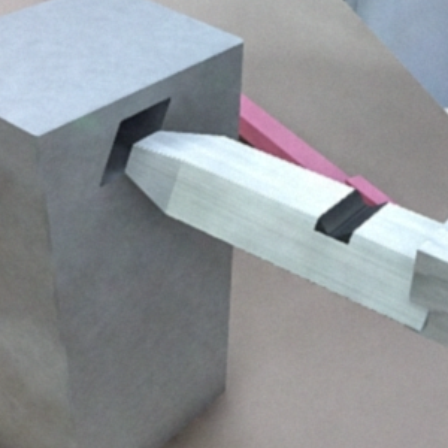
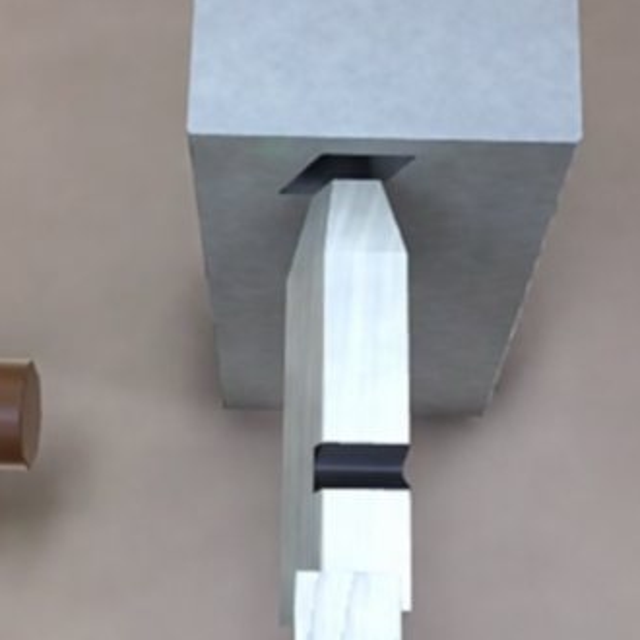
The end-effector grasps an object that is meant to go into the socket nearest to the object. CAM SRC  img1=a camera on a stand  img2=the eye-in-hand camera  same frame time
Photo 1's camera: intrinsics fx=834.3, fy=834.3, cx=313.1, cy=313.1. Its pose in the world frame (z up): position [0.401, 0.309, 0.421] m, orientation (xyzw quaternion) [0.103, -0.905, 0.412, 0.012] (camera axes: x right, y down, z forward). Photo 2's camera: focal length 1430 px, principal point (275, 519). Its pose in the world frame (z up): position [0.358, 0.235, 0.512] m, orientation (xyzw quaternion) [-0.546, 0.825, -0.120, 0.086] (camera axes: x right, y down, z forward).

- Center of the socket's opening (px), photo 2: (345, 175)
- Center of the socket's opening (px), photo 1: (135, 141)
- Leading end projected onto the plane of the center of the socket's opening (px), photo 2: (346, 181)
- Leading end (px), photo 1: (140, 151)
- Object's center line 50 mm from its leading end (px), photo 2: (344, 548)
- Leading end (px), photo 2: (346, 187)
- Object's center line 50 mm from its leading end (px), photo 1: (395, 260)
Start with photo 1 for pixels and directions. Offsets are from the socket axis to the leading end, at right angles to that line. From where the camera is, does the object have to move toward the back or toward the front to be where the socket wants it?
front
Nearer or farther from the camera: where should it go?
nearer
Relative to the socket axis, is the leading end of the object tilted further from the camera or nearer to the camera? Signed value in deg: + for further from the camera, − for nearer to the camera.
1
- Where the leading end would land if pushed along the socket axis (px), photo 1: (136, 149)
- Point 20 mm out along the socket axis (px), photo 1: (227, 187)
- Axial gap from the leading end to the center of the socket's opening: 1 mm
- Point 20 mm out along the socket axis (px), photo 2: (342, 315)
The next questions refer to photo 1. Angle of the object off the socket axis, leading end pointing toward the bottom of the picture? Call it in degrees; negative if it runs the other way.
3
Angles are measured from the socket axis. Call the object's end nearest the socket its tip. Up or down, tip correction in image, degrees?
Up 3°
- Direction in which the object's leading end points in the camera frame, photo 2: [0.02, -0.94, 0.34]
